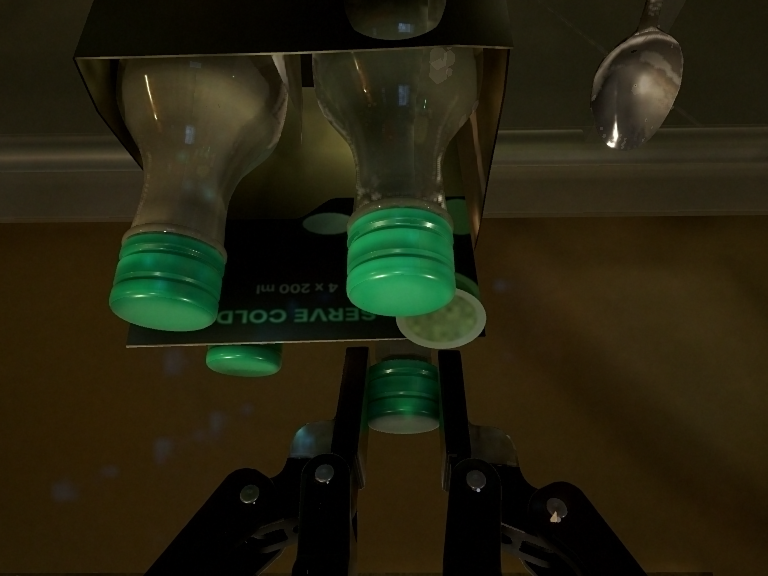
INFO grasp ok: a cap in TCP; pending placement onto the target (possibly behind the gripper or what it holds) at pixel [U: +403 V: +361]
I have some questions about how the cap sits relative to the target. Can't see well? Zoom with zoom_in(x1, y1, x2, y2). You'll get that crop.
zoom_in(320, 320, 450, 450)
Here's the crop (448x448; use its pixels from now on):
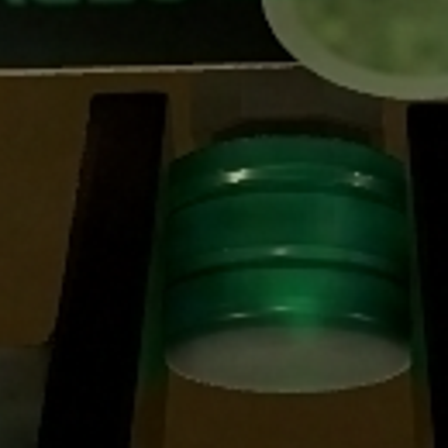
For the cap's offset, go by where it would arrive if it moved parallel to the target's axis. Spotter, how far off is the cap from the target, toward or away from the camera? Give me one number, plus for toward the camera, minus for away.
+4.0 mm
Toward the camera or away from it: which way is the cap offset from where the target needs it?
Toward
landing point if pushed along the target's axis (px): [286, 132]
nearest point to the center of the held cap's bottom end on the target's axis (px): [289, 193]
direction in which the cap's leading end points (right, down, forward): [0.03, -0.85, 0.52]
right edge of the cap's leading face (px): [419, 185]
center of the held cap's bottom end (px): [287, 183]
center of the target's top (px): [288, 143]
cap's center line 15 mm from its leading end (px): [285, 337]
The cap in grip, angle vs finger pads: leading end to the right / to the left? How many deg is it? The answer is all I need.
left, 0.6°
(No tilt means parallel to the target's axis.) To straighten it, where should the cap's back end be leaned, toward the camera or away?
It should be leaned away from the camera.
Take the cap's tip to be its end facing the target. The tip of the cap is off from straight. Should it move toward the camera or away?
toward
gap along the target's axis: 5.1 mm
